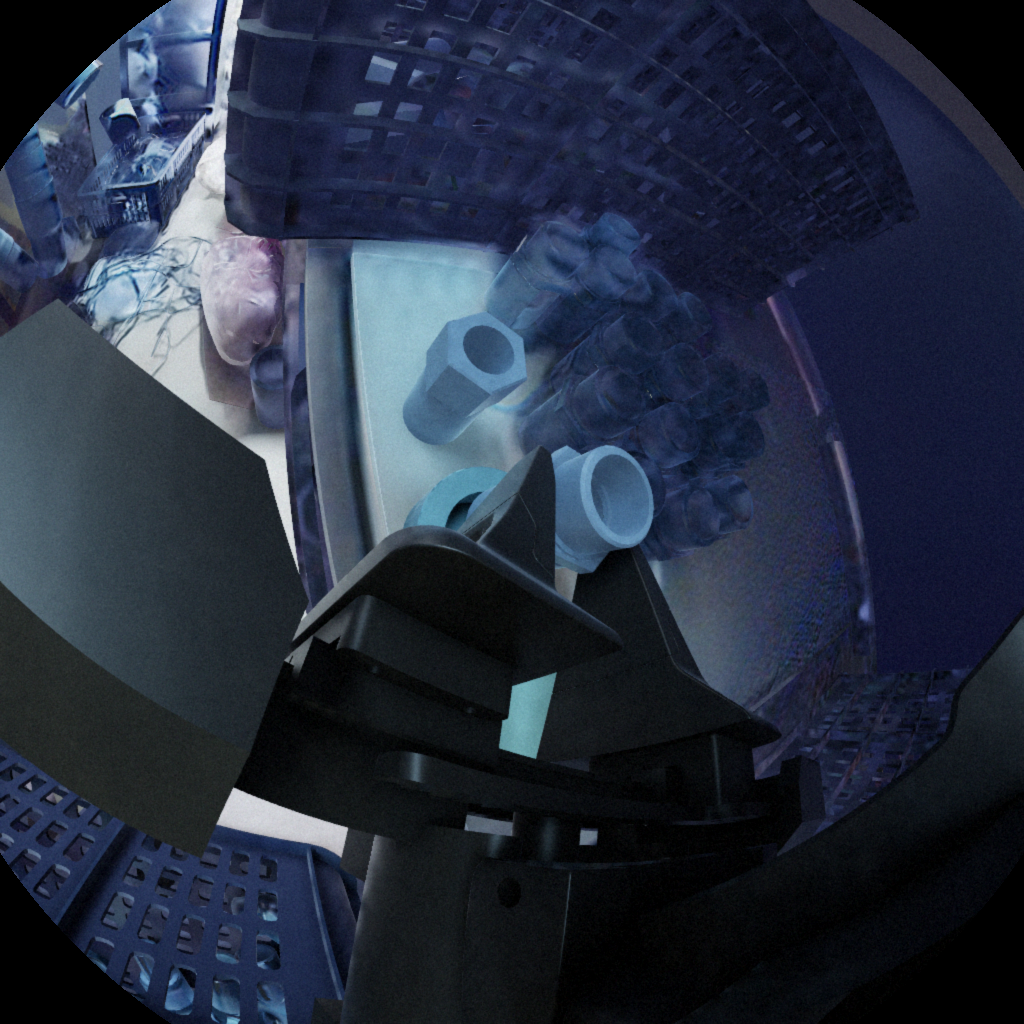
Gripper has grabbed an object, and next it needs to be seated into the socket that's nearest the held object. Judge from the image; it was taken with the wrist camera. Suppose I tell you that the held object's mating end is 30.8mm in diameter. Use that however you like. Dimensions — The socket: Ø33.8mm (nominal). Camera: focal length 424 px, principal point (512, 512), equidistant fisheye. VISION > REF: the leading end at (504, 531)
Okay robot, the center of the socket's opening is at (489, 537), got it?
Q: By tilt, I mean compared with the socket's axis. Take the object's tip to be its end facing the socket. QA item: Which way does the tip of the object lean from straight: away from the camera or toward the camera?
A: The tip leans 4° toward the camera.
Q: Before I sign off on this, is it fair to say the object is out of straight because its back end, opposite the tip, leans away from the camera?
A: Yes
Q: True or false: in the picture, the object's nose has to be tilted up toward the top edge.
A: False
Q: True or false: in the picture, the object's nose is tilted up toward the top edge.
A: True
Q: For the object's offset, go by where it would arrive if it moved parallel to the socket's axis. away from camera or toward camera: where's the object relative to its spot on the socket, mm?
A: away from camera, 3.5 mm
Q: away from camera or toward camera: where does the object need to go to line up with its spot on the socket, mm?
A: toward camera, 3.5 mm
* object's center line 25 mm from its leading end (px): (547, 518)
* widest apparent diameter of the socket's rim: 95 px
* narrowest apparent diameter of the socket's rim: 85 px
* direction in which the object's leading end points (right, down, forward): [-0.53, 0.19, 0.83]
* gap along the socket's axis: 5.5 mm
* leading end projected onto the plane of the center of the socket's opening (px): (497, 533)
